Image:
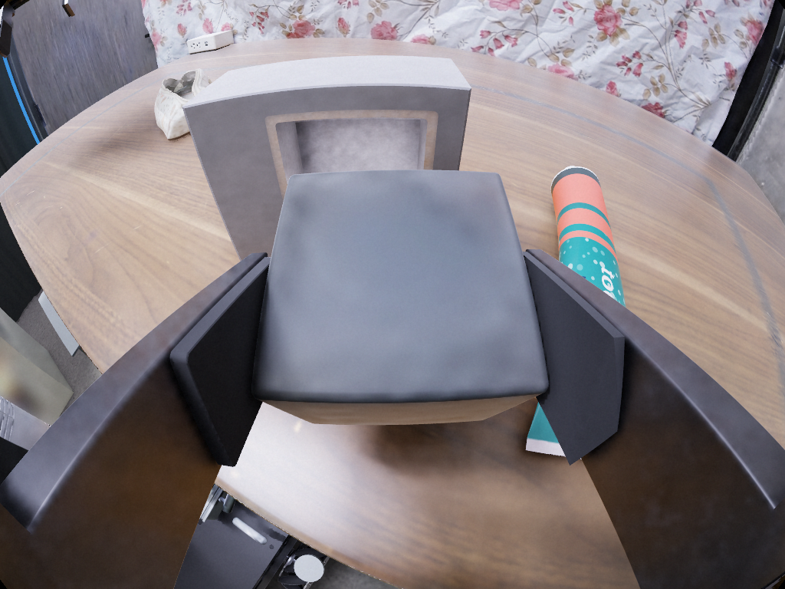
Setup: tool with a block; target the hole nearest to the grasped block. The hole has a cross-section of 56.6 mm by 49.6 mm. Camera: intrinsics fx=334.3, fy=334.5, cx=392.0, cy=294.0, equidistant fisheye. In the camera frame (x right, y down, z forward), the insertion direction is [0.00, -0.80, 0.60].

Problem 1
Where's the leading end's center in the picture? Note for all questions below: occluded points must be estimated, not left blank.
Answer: (394, 226)
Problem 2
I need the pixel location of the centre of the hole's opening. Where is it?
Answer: (352, 173)
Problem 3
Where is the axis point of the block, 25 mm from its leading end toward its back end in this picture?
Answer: (396, 299)
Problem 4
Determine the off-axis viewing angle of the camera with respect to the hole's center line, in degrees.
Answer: 33
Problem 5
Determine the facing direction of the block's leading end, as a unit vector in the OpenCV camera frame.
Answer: [-0.02, -0.89, 0.46]
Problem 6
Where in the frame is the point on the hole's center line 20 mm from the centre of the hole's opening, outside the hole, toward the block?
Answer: (348, 203)
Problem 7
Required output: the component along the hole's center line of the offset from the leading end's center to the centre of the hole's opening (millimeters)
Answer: 38.7
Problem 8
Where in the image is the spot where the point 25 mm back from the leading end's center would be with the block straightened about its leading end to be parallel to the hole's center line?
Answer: (395, 290)
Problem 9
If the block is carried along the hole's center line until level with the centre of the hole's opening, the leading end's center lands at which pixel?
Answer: (394, 162)
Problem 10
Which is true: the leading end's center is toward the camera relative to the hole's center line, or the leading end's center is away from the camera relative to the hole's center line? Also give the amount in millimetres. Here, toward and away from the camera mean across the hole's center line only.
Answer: 6.8 mm toward
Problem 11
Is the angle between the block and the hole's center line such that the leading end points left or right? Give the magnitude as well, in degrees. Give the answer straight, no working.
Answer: 2° left
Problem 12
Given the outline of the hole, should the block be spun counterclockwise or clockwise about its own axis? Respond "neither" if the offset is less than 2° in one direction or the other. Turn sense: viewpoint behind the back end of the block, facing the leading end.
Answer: neither
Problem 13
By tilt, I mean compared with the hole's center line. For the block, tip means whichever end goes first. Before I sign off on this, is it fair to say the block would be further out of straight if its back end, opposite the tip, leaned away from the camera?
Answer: Yes
